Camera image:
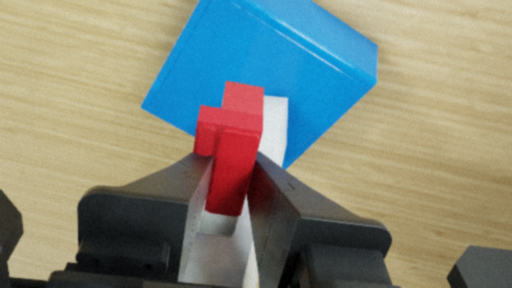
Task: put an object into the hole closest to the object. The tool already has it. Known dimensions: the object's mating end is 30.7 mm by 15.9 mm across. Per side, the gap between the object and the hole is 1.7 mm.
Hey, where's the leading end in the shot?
x=225, y=190

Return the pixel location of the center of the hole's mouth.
x=221, y=205

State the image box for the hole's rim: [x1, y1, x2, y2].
[190, 177, 248, 237]

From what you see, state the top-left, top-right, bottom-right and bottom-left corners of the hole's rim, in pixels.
x=210, y=177, x=248, y=182, x=232, y=237, x=190, y=231

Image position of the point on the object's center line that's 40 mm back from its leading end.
x=239, y=121

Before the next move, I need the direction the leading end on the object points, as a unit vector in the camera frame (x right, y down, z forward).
[-0.19, 0.74, 0.64]

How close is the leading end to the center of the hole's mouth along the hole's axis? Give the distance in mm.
10.5 mm

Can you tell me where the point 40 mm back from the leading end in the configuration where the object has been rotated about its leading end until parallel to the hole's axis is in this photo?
x=218, y=120

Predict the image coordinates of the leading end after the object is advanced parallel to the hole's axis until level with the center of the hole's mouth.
x=226, y=206

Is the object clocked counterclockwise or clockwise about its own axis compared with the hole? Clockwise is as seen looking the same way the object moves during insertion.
counterclockwise

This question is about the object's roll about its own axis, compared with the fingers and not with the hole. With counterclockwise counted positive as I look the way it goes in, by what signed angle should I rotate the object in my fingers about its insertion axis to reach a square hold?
2°

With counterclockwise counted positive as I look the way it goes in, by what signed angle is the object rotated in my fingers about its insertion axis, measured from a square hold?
-2°

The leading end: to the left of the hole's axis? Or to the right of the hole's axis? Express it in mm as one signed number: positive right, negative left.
2.5

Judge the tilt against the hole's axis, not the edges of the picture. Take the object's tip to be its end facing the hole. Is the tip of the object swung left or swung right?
It's swung left.

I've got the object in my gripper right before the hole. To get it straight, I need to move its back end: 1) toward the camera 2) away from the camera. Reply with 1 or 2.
2

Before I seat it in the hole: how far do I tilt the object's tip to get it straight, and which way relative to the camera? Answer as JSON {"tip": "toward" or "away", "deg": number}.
{"tip": "toward", "deg": 2}
